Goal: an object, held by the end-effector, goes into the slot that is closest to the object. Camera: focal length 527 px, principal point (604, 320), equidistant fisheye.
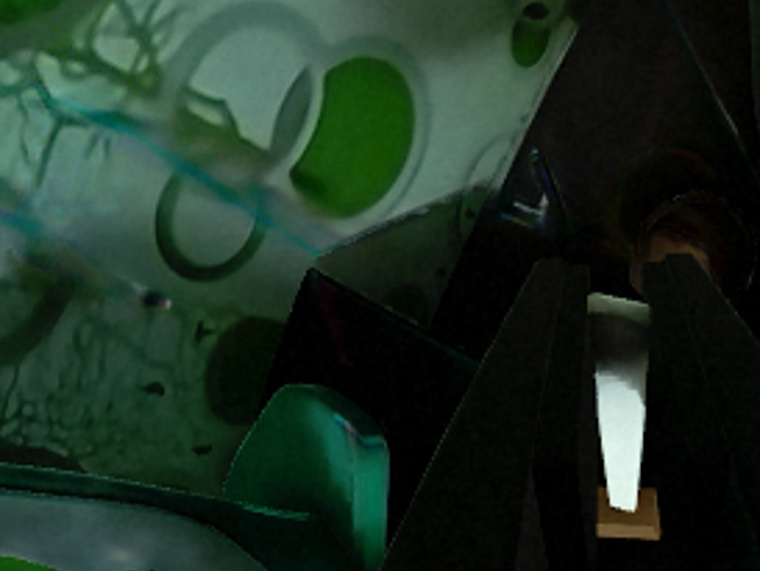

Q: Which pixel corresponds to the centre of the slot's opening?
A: (625, 504)
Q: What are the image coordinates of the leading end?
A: (622, 503)
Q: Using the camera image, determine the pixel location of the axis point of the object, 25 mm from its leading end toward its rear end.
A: (622, 484)
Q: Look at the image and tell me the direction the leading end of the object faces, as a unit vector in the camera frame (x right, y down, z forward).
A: [0.04, 0.52, 0.85]
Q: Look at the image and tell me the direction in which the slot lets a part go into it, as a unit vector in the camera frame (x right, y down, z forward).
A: [0.16, 0.51, 0.84]
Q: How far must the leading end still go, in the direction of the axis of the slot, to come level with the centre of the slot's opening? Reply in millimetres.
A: Unclear when looking along the axis: probably 0 to 8 mm. A look from the side would help.
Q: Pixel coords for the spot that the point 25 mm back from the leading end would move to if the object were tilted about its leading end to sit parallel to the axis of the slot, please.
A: (610, 485)
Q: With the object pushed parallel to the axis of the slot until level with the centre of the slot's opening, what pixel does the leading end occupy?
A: (624, 505)
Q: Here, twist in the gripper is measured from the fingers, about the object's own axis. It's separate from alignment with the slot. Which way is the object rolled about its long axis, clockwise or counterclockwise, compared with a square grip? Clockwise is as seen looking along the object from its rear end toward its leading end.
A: clockwise
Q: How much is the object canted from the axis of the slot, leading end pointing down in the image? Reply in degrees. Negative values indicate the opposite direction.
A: 0.2
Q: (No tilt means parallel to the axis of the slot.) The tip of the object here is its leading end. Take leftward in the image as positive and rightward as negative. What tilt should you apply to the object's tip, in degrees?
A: -7.0°
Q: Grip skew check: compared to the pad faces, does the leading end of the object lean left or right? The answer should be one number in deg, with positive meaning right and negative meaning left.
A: 0.0
